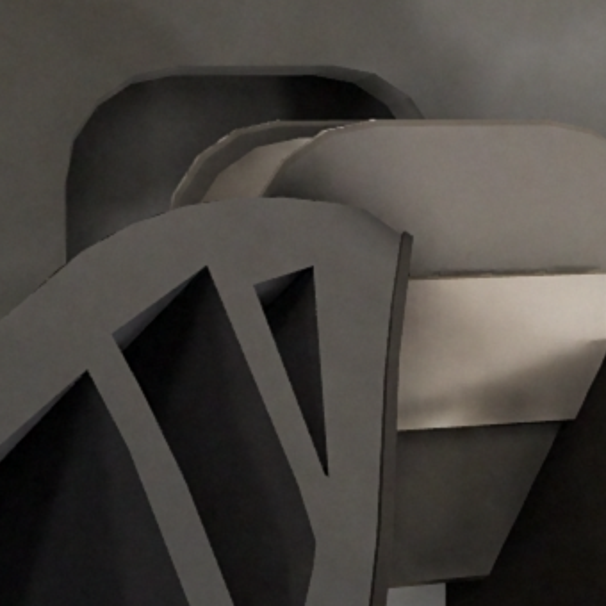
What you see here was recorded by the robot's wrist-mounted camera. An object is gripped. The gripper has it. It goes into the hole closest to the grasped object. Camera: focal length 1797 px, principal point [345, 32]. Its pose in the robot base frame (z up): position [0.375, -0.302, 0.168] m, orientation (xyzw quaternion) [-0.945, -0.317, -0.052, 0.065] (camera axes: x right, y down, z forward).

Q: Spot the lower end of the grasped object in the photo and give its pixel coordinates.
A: [352, 315]
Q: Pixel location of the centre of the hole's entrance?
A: [257, 256]
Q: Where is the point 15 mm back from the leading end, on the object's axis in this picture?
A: [434, 340]
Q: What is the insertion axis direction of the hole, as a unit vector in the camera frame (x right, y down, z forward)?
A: [-0.14, 0.09, 0.99]
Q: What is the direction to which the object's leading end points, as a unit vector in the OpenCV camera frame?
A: [-0.33, 0.05, 0.94]
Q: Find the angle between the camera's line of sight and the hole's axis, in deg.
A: 6
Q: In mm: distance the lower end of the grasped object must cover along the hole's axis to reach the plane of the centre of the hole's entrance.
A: Hard to tell when looking along the axis: probably 11 to 27 mm. A side view would settle it.
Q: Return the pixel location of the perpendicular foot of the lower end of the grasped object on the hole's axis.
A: [290, 268]
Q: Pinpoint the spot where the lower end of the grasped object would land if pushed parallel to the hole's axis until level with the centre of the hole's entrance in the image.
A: [309, 296]
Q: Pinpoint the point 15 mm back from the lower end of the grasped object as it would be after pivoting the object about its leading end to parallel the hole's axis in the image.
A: [387, 331]
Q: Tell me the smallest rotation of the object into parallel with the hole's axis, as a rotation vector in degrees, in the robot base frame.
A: [5, -10, 0]
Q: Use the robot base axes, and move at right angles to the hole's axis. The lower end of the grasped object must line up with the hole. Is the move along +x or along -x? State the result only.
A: -x
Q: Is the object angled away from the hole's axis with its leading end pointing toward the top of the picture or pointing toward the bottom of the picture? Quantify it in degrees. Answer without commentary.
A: 2° up
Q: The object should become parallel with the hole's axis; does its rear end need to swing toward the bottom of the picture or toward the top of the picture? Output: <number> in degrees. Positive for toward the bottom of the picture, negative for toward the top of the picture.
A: -2
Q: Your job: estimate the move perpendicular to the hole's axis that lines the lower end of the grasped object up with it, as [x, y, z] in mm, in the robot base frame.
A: [-5.4, 0.0, 0.0]
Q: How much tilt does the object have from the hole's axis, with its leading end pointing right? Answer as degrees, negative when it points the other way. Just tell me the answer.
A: -11
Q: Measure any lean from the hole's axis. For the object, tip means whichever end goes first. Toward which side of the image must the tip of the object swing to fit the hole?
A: Right
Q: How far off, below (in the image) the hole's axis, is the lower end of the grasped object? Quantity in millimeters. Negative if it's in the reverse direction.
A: 3.3
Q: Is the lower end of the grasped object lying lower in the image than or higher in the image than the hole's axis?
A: lower
